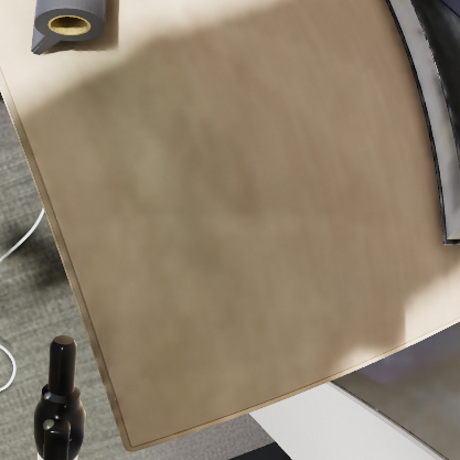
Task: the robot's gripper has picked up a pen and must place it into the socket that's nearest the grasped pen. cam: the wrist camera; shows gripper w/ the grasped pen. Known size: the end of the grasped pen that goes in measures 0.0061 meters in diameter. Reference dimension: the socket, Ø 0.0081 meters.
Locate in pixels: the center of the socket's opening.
(69, 25)
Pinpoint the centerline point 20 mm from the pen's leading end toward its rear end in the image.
(60, 411)
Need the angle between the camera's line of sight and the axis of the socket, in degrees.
58 degrees
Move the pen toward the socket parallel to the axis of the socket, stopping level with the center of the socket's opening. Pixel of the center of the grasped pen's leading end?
(83, 28)
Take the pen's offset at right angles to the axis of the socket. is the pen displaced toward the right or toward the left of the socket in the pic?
toward the right
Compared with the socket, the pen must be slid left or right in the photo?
Left
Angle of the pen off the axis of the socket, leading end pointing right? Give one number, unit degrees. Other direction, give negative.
-1
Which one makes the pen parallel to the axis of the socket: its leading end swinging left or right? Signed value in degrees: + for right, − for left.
1
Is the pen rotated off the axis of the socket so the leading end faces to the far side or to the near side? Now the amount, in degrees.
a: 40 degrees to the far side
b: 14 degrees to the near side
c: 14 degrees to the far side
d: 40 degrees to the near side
b
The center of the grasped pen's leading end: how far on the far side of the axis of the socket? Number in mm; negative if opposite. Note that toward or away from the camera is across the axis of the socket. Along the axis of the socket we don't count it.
1.0
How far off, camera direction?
1.0 mm too far from the camera.
